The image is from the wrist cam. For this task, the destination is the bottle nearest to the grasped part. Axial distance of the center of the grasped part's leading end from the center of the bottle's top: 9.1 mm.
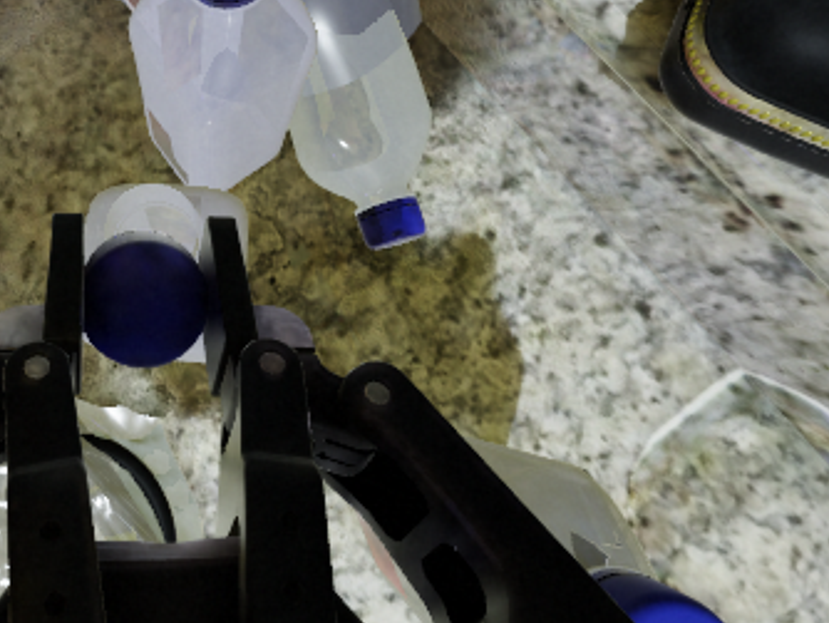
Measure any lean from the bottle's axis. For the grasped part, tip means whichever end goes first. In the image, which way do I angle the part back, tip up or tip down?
Tip down
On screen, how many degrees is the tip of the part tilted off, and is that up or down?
23.2°, up
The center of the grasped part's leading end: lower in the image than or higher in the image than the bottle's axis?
lower
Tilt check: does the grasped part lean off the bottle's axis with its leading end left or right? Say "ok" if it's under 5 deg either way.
left
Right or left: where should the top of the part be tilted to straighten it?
left
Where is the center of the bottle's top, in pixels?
(151, 228)
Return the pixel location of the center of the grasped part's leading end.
(140, 288)
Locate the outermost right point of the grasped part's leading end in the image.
(200, 285)
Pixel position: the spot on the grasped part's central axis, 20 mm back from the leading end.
(145, 312)
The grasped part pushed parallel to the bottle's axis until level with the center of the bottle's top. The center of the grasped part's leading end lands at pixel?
(143, 292)
